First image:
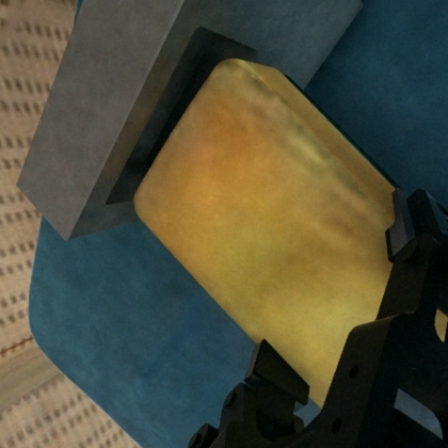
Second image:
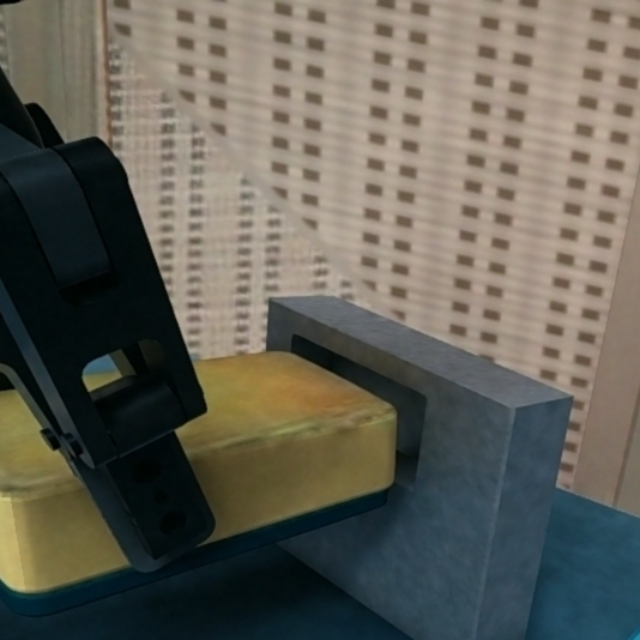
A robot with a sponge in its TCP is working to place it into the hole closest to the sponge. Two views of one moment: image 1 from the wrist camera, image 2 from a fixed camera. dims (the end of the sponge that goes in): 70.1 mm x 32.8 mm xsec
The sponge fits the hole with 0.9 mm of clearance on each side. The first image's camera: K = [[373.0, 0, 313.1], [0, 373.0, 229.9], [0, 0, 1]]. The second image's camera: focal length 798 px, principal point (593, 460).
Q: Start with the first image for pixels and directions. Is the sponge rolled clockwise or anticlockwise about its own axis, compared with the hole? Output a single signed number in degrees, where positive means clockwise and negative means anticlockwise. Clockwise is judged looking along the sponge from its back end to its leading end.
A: -1
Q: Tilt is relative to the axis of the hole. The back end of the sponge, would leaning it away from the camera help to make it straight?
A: No
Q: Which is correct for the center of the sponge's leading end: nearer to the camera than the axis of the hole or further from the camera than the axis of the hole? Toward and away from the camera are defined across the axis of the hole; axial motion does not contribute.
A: further
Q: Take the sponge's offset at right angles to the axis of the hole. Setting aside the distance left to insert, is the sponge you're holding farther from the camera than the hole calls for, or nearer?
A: Farther
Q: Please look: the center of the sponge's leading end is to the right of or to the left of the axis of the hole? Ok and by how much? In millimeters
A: 3 mm right
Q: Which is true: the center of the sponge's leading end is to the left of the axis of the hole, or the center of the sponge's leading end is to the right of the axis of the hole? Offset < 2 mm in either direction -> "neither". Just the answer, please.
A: right
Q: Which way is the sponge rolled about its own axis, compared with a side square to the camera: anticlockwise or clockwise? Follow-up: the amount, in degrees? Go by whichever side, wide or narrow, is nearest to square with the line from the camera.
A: 29 degrees anticlockwise
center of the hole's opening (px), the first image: (182, 128)
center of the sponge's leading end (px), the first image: (198, 132)
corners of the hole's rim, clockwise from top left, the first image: (197, 25), (260, 50), (172, 193), (103, 206)
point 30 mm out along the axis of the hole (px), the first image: (238, 185)
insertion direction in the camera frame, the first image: [-0.70, -0.70, 0.12]
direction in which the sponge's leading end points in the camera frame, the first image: [-0.69, -0.72, 0.04]
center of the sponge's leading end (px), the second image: (342, 421)
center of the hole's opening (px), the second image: (350, 409)
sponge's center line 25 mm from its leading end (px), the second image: (275, 435)
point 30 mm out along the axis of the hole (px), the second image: (273, 421)
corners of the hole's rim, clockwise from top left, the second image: (291, 332), (427, 396), (414, 493), (285, 420)
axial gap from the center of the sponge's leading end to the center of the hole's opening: 4 mm
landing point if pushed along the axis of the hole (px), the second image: (352, 419)
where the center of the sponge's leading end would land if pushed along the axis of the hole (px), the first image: (190, 124)
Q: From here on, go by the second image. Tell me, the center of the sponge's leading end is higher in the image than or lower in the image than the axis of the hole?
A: lower
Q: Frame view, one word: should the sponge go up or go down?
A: up
